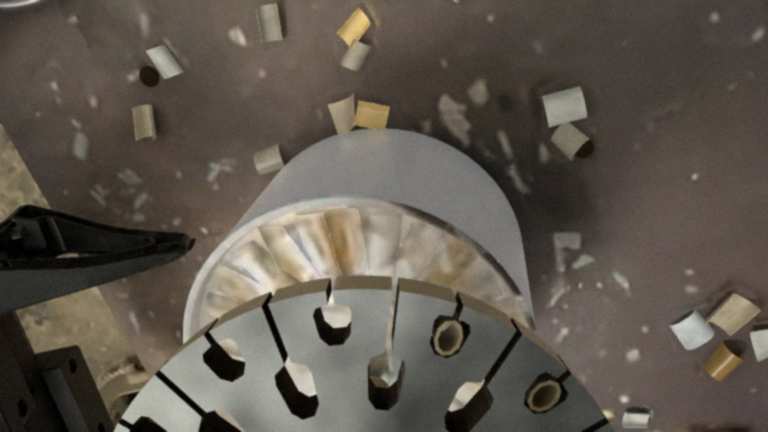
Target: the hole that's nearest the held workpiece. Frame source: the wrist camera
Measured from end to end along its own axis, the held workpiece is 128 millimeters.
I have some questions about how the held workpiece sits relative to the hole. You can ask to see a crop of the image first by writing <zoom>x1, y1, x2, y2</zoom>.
<zoom>290, 252, 470, 432</zoom>
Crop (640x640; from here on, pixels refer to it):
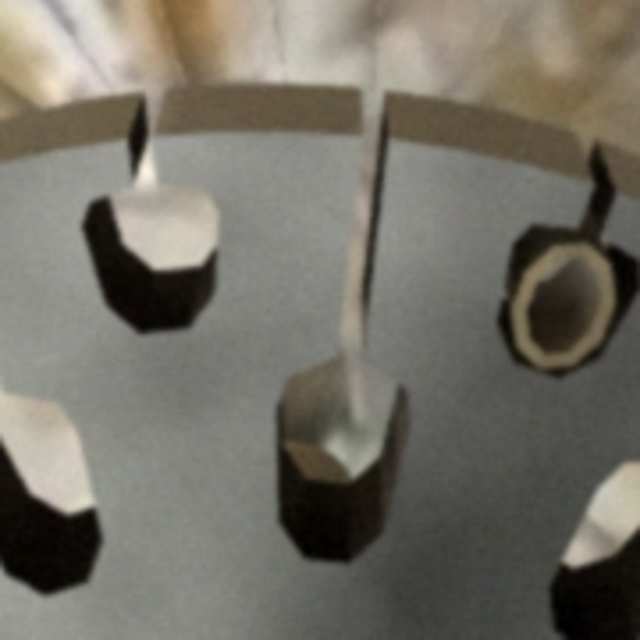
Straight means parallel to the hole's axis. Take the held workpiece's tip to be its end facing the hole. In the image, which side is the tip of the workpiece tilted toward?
Left
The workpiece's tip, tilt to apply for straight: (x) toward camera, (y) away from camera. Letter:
x
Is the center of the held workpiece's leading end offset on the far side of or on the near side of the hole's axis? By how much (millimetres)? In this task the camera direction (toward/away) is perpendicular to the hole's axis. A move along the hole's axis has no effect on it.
far side, 4.0 mm
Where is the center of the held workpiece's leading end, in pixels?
[293, 502]
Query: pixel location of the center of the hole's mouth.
[238, 391]
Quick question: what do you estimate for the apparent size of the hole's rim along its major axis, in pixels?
242 px
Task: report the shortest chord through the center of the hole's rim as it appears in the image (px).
198 px
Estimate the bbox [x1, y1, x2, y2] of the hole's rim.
[120, 287, 359, 490]
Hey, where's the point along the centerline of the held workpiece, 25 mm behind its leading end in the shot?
[287, 617]
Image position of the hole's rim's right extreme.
[356, 421]
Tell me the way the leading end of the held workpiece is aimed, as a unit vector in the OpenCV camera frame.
[0.00, -0.15, 0.99]
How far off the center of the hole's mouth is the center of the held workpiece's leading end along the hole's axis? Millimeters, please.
10.2 mm
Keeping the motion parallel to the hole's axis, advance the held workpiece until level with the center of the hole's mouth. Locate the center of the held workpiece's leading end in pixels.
[306, 441]
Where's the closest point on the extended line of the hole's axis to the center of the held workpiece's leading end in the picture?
[222, 451]
